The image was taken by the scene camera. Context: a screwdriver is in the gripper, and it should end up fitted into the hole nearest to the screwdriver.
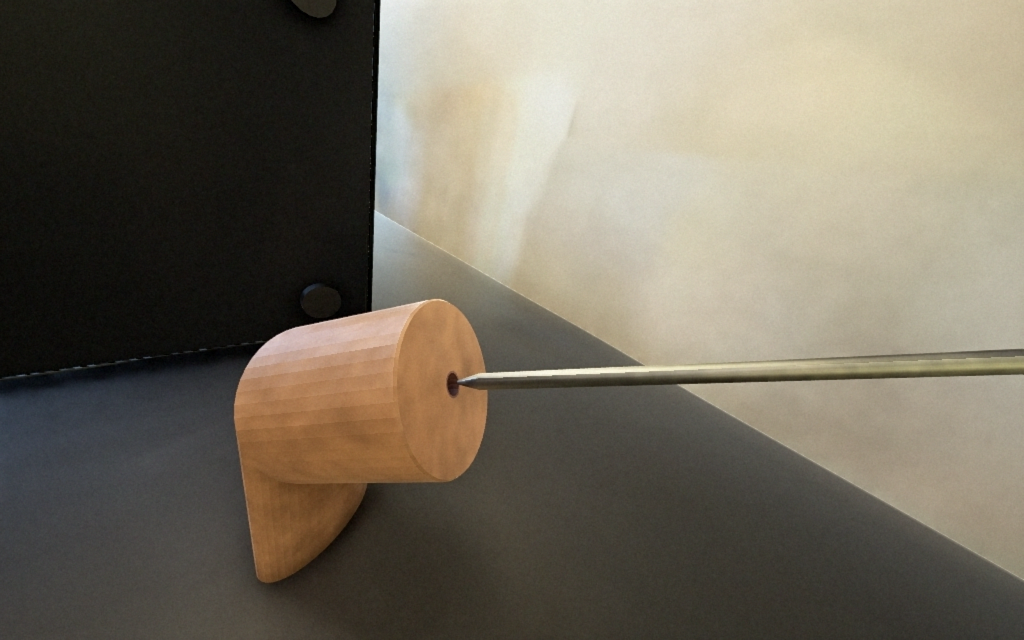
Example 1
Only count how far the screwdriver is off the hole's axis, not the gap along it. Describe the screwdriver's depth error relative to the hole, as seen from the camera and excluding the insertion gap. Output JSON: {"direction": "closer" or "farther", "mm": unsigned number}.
{"direction": "farther", "mm": 1.7}
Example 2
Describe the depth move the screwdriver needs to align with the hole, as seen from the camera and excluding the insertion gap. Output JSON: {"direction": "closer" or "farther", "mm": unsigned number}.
{"direction": "closer", "mm": 1.7}
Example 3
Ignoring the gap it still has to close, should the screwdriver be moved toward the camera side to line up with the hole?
Yes
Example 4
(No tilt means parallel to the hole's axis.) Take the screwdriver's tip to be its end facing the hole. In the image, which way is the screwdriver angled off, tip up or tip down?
Tip up
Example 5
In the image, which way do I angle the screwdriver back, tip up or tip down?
Tip down
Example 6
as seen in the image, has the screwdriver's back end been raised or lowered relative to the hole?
it's been lowered.
